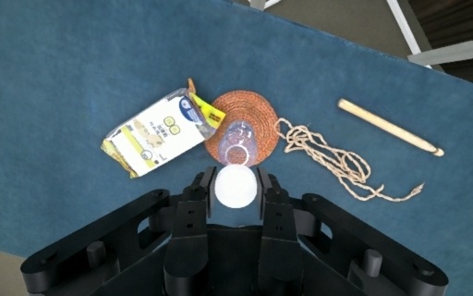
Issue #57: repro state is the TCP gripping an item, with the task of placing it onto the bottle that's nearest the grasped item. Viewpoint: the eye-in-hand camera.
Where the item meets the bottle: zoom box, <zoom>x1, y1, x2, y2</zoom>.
<zoom>170, 110, 280, 220</zoom>
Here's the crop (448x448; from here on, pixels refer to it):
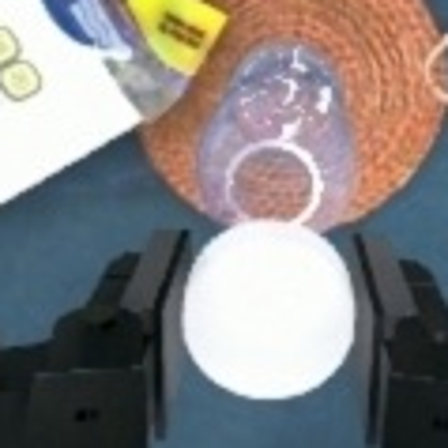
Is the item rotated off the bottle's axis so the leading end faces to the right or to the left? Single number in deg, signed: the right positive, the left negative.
-2
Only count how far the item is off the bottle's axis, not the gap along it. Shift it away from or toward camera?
Away
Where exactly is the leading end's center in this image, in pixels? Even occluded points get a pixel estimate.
x=269, y=297
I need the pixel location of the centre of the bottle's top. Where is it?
x=272, y=186
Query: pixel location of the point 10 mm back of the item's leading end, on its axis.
x=268, y=321
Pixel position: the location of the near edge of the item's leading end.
x=278, y=219
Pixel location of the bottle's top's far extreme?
x=267, y=233
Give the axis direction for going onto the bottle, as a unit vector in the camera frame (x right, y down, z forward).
[0.04, -0.26, 0.96]
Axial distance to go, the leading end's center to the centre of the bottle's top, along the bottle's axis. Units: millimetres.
Hard to tell from this far: about 89 to 116 mm. A closer look would settle it.
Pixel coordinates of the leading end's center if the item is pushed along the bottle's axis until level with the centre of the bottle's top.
x=282, y=156
